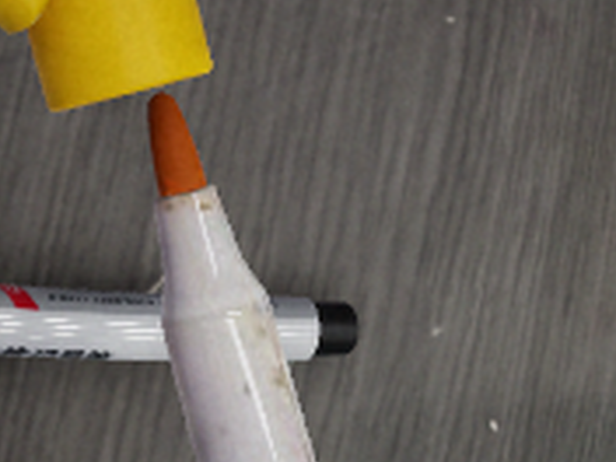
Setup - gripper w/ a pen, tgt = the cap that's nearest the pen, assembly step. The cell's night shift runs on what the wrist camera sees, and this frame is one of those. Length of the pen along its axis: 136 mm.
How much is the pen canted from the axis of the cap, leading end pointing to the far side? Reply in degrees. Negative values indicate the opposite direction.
3.3
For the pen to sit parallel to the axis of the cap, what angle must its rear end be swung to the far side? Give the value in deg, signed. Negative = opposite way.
3.3
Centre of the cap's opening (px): [131, 92]
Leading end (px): [159, 92]
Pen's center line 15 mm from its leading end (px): [209, 293]
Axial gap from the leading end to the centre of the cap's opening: 0.6 mm
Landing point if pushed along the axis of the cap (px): [156, 84]
